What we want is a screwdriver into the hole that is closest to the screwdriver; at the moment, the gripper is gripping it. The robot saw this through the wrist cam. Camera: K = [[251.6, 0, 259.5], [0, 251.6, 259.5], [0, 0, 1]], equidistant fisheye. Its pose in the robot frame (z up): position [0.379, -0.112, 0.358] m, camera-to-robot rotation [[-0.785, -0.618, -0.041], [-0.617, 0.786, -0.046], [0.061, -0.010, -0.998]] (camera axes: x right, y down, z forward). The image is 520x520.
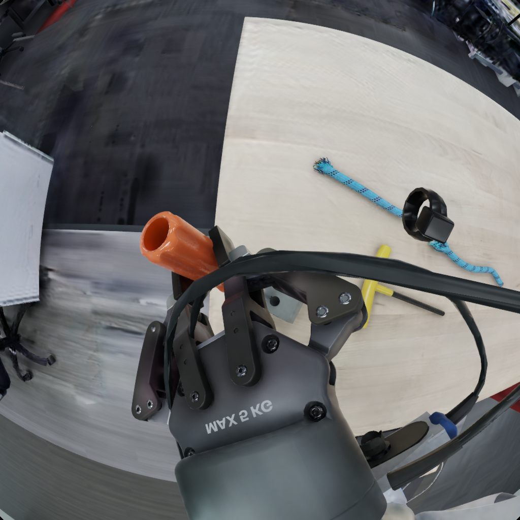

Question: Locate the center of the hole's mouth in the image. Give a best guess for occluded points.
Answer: [274, 301]
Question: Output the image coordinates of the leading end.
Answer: [270, 297]
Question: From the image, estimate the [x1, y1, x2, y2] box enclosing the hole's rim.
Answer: [269, 296, 279, 306]
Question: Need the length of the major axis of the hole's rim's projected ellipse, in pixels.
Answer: 10 px
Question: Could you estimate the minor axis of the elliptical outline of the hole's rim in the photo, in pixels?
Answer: 10 px
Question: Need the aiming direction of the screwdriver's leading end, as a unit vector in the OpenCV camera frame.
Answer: [0.36, 0.30, 0.88]
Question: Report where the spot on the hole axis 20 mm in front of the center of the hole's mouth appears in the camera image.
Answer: [270, 298]
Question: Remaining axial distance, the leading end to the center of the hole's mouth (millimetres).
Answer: Can't tell exactly from nearly end-on: about 0 to 7 mm. A side view would settle it.
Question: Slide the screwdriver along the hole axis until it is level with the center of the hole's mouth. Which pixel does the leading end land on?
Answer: [271, 297]
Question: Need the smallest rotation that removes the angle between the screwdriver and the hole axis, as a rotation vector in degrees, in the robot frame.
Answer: [2, -5, -1]
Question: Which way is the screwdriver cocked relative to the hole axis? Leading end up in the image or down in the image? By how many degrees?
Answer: Down, 1°
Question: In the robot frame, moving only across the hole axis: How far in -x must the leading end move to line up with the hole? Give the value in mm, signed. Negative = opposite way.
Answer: 5.4
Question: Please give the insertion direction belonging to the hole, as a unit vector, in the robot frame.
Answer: [-0.43, 0.03, -0.90]
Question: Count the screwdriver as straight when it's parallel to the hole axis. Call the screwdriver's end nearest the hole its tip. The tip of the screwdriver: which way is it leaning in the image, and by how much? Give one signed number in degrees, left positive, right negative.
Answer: -5°
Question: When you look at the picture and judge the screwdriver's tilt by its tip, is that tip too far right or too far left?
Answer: The tip is too far right.
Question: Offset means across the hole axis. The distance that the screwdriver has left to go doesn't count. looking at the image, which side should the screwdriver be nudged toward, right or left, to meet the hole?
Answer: right
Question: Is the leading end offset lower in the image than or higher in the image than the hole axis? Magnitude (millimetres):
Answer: Higher, 4.3 mm
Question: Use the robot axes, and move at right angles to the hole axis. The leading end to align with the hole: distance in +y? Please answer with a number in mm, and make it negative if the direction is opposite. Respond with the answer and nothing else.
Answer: 0.6
